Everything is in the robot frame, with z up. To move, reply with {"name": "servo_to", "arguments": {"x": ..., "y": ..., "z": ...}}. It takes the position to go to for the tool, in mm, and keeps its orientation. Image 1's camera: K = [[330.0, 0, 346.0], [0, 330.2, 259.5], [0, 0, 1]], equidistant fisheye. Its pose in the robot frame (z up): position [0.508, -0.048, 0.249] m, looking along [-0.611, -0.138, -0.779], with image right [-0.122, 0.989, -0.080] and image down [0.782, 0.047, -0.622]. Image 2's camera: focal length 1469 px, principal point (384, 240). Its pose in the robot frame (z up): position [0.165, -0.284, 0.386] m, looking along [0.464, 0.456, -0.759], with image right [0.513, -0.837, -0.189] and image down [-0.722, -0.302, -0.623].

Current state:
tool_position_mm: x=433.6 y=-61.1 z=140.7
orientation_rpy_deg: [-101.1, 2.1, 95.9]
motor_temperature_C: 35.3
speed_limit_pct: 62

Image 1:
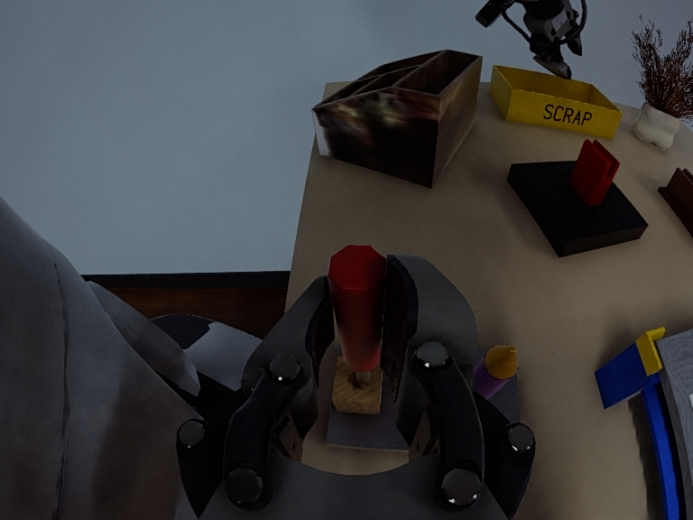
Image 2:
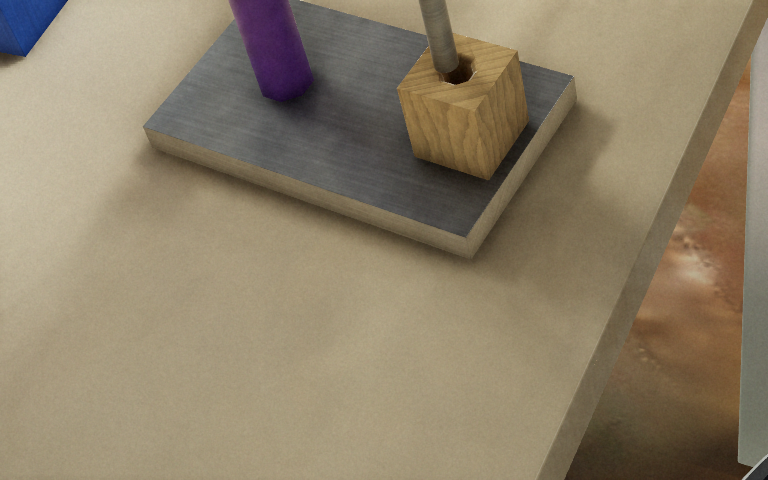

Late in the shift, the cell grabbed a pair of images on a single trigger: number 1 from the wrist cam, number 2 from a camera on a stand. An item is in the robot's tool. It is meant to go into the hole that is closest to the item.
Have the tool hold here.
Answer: {"name": "servo_to", "arguments": {"x": 433.6, "y": -61.1, "z": 140.7}}

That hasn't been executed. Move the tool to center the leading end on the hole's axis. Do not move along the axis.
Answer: {"name": "servo_to", "arguments": {"x": 434.4, "y": -64.5, "z": 140.7}}
